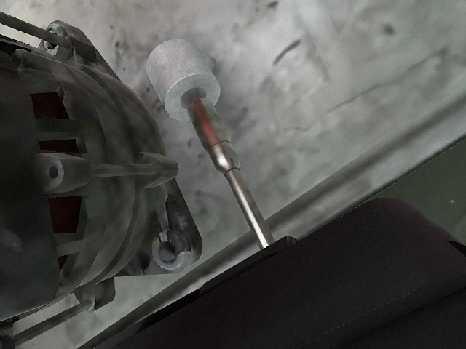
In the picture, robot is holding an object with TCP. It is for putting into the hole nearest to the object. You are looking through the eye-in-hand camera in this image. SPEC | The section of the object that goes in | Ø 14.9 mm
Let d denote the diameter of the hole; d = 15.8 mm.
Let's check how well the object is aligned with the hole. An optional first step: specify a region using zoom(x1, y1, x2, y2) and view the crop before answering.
zoom(160, 60, 280, 180)
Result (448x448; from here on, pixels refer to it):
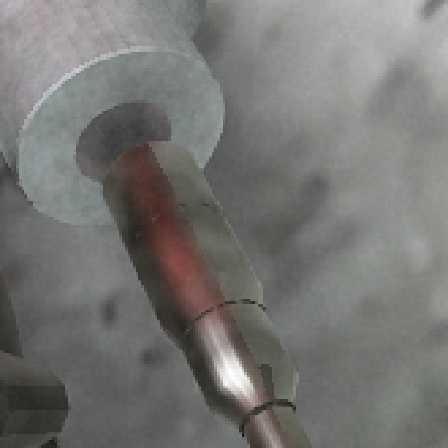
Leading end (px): [147, 176]
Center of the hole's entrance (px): [123, 143]
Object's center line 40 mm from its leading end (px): [251, 387]
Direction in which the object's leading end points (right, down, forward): [-0.39, -0.79, 0.47]
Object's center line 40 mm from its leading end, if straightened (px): [266, 380]
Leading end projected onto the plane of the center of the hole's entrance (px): [121, 131]
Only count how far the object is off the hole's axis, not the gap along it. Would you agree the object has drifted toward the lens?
Yes
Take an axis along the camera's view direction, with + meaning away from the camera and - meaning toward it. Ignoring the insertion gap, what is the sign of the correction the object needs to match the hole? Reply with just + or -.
+
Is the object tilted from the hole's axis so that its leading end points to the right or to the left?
Right
